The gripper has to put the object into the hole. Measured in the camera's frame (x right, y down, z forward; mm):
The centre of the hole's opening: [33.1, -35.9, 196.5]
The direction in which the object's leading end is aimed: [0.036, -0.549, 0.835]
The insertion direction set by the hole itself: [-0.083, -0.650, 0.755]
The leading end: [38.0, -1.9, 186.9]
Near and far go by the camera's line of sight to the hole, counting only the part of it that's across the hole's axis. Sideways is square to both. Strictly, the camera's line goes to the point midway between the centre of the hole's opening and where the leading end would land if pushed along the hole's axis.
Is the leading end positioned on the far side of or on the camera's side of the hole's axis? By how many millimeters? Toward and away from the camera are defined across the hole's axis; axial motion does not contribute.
far side, 18.9 mm
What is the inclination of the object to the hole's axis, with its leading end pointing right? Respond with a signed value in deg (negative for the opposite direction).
3.2
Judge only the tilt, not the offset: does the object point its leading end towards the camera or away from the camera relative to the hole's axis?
away
